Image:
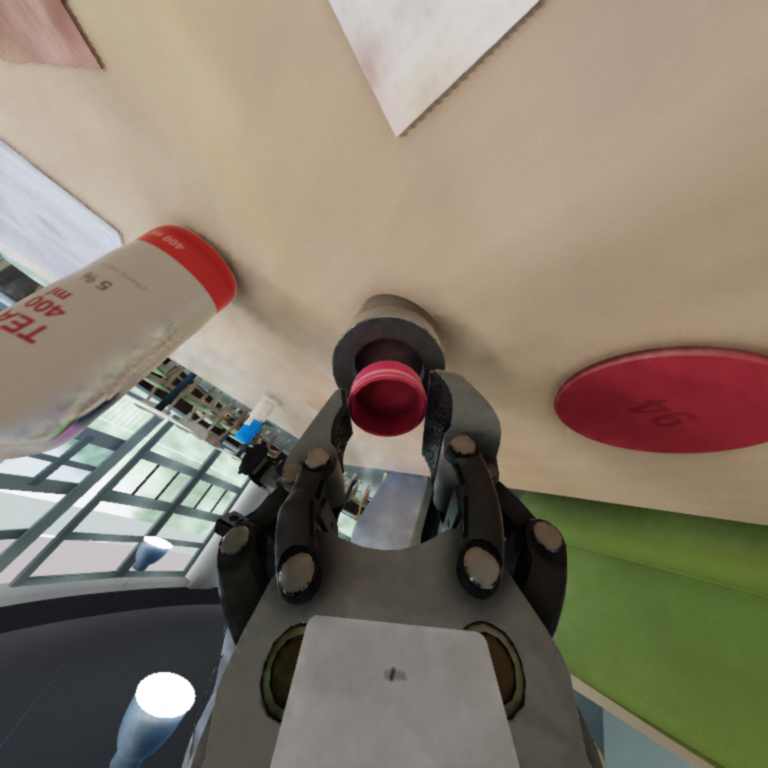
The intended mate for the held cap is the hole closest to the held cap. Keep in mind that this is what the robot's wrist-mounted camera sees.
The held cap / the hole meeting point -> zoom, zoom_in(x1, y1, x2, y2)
zoom_in(310, 310, 450, 450)
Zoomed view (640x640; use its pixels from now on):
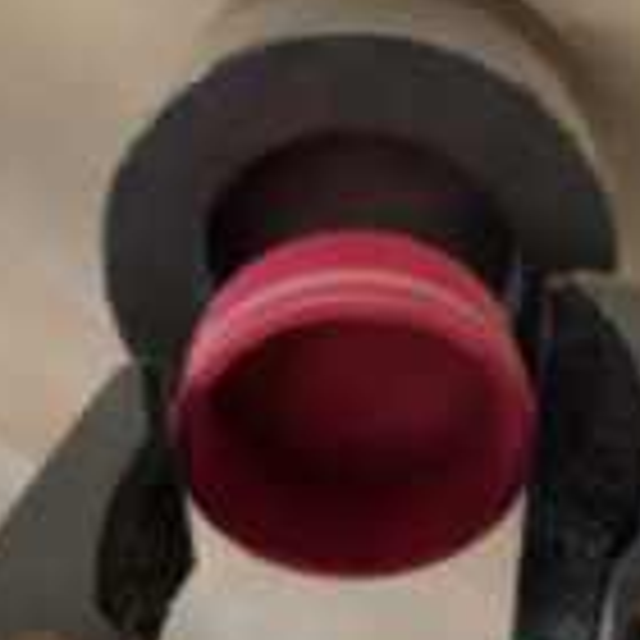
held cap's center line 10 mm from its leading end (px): (354, 411)
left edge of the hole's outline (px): (190, 267)
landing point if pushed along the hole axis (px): (355, 336)

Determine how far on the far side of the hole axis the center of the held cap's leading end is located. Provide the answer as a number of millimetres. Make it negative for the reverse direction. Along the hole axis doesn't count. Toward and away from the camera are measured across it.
8

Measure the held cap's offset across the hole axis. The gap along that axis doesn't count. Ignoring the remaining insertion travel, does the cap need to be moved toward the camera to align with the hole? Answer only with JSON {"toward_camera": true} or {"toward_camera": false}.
{"toward_camera": true}
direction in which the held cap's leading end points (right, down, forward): [0.00, -0.56, 0.83]
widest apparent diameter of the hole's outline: 331 px
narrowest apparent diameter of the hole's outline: 290 px
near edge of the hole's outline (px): (370, 127)

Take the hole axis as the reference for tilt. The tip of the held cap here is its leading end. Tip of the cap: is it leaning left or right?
Left.

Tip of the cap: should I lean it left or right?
Right.
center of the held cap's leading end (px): (353, 362)
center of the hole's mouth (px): (355, 284)
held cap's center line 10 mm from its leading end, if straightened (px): (348, 408)
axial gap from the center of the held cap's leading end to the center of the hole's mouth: 6 mm
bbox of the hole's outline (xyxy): [191, 127, 522, 418]
